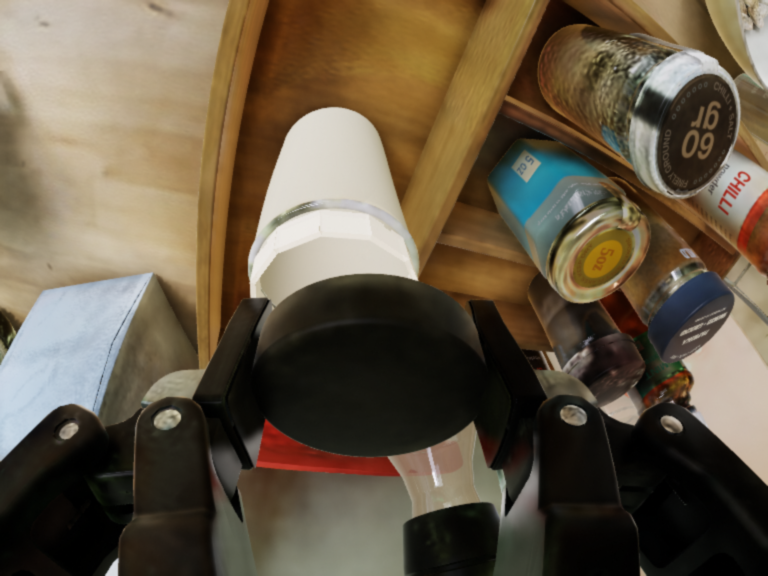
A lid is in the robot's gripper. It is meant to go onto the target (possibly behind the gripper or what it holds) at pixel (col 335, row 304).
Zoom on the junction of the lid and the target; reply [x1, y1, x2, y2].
[180, 20, 620, 460]
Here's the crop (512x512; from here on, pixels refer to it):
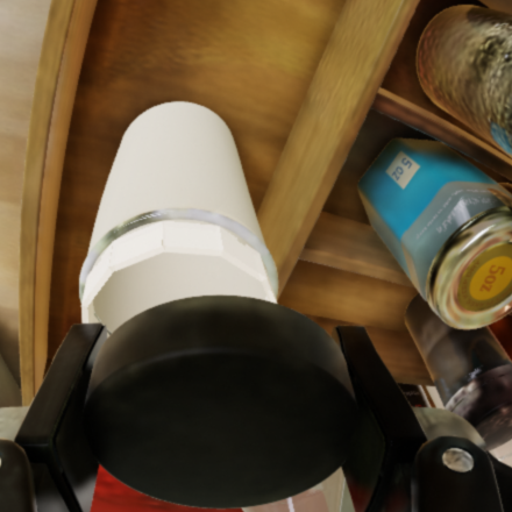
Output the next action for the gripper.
Swing the lid's rear end 5.5° right and 3.1° to the far side, pivoting on its leading end. Shift the lid 6.8 mm left and 2.3 mm to the near side. Then push it straight on.
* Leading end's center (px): [220, 395]
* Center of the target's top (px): [181, 330]
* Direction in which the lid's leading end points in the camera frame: [-0.04, -0.63, 0.78]
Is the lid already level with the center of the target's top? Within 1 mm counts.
No
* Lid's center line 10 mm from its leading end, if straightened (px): [226, 437]
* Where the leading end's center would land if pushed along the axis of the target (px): [212, 335]
